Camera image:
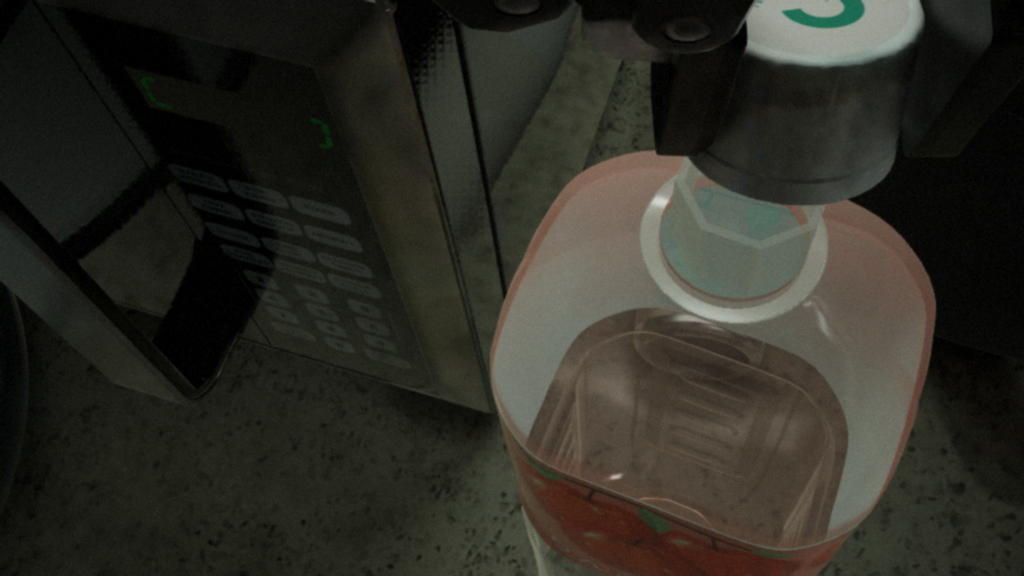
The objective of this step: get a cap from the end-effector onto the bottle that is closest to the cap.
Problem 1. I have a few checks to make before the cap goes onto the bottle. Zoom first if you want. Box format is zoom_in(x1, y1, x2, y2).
zoom_in(520, 0, 900, 380)
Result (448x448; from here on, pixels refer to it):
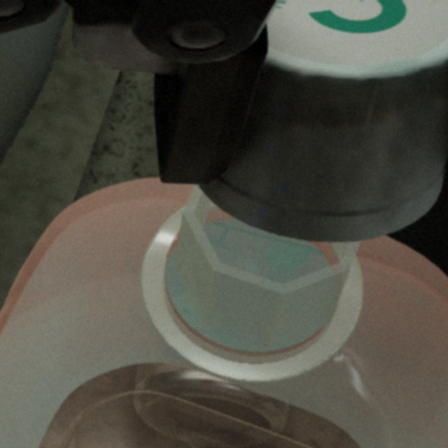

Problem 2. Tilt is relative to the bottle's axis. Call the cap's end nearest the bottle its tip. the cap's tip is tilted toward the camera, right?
yes

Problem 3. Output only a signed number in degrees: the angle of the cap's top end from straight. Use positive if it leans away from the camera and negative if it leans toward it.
20

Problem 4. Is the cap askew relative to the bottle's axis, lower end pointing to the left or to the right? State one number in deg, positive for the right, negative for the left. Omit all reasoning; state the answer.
5

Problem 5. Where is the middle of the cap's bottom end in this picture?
[314, 167]

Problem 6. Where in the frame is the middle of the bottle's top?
[277, 211]

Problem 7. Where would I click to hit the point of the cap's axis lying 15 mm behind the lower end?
[331, 64]

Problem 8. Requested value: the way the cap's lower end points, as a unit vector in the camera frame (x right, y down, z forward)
[0.03, 0.72, 0.70]

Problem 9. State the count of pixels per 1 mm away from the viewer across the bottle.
6.4

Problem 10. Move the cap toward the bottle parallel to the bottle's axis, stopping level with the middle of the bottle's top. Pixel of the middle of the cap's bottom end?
[299, 218]

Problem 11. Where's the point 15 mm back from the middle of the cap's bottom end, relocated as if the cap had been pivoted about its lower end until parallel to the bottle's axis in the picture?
[334, 97]
